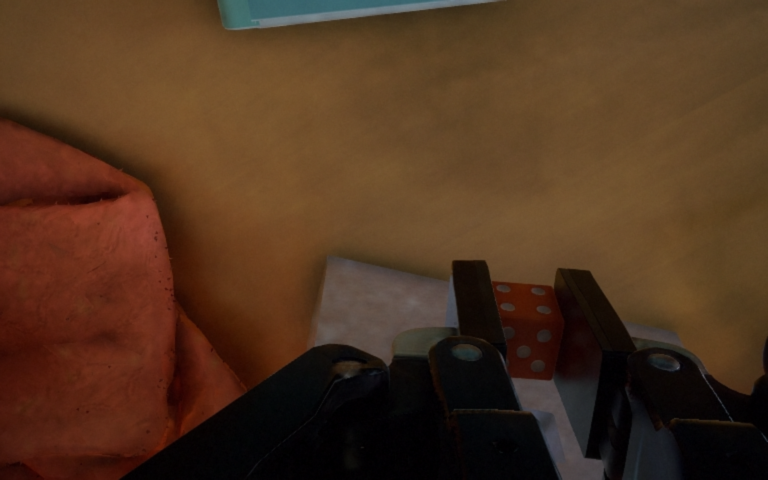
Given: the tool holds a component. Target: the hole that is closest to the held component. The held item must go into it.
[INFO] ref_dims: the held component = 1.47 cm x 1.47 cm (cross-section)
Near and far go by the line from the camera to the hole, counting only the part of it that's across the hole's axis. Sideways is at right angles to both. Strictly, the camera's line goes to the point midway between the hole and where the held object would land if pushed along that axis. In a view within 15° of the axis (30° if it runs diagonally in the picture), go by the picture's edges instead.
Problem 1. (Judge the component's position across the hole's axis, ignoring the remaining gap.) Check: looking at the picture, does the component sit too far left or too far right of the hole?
Too far left
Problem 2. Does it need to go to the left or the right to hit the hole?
right
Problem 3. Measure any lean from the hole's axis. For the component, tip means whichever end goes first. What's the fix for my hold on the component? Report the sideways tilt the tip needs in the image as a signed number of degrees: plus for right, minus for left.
-9°
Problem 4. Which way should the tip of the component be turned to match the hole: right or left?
Left
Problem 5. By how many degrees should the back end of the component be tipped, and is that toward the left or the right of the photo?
9°, toward the right.
